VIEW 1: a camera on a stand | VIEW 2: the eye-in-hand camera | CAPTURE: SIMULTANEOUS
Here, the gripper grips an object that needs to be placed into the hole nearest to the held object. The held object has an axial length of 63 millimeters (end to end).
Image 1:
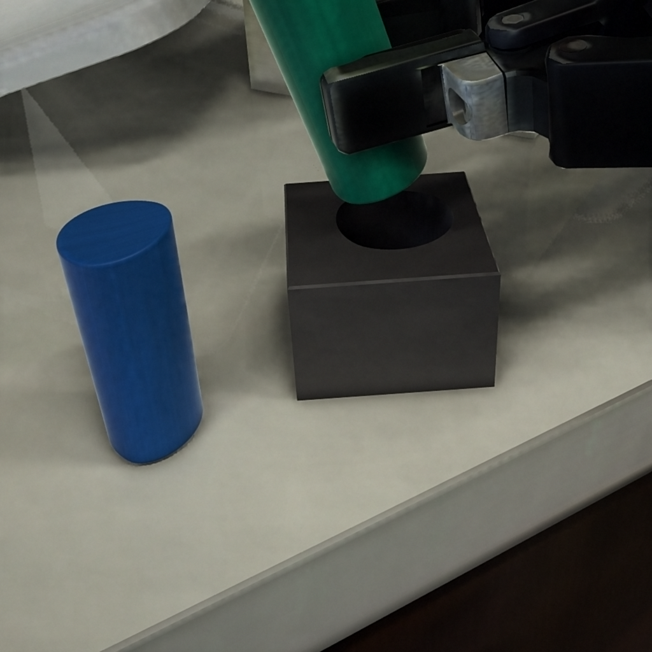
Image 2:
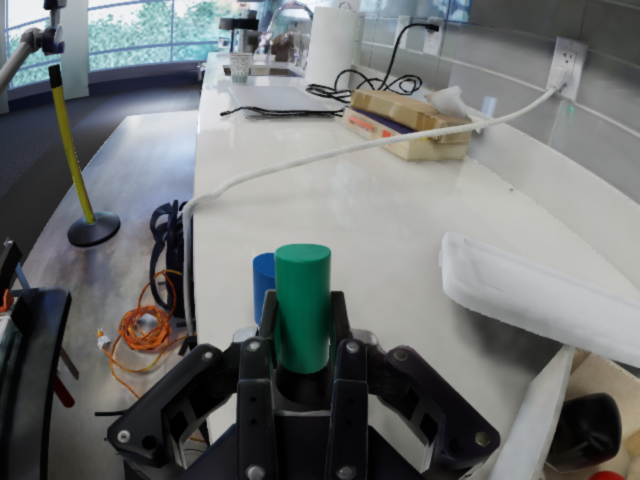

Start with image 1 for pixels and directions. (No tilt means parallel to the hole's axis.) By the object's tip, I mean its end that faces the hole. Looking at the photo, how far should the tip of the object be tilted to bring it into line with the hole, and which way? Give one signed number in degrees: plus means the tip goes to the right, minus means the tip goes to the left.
-16°

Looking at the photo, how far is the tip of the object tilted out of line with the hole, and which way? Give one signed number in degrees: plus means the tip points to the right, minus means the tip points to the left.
16°

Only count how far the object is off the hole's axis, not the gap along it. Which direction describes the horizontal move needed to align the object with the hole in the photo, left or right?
Right

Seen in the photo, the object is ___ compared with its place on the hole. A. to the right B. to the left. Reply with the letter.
B

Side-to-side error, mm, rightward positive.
-3.8 mm

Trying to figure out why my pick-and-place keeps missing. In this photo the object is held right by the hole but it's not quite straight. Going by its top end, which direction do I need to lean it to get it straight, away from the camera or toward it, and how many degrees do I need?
Away from the camera, 11°

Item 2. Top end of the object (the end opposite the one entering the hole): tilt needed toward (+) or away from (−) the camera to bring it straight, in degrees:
-11°

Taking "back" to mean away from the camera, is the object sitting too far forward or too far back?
too far forward

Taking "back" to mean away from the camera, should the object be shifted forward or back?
back
